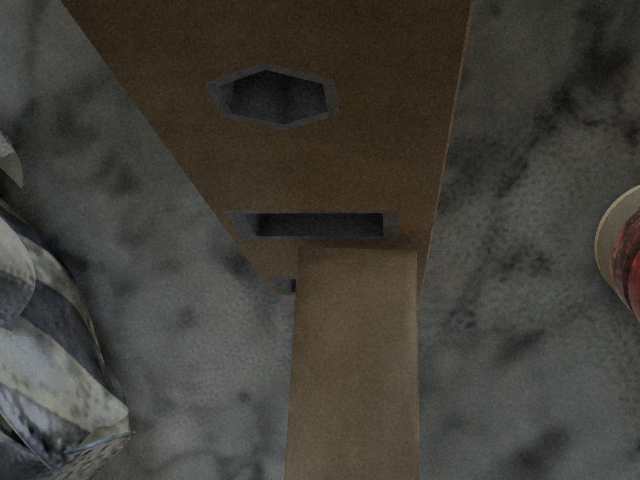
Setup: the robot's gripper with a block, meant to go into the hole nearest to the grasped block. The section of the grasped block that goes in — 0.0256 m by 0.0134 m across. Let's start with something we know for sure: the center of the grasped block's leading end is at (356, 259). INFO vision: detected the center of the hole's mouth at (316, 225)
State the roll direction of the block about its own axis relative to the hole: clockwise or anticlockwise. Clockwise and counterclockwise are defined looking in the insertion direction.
Clockwise
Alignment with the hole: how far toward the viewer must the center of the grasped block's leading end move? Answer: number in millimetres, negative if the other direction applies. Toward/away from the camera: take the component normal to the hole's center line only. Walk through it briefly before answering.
Leading end at (356, 259), hole at (316, 225)
Gap along the axis ≈ 4.2 mm
Pushed straight in, it lands at (356, 242)
Its miss has a component of 15.7 px away from the viewer
Scale that way ≈ 1.34 px/mm
Offset = 15.7 / 1.34 = 11.7 mm
=> 11.7
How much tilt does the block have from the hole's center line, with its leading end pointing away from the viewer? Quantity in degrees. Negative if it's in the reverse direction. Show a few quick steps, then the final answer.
If it were straight, the block would be seen about 75° from end-on
It's seen about 67° from end-on
Its tail end leans 75 - 67 = 8° toward the viewer, so its leading end points away from the viewer
=> 8
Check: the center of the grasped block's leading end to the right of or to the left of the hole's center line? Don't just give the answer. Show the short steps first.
Leading end at (356, 259), hole at (316, 225)
Gap along the axis ≈ 4.2 mm
Pushed straight in, it lands at (356, 242)
Its miss has a component of 40.9 px to the right
Scale that way ≈ 4.6 px/mm
Offset = 40.9 / 4.6 = 8.9 mm
=> Right
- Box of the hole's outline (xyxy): [242, 213, 383, 236]
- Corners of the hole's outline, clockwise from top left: (242, 213), (382, 213), (383, 236), (256, 236)
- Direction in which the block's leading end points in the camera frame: [0.04, -0.91, 0.42]
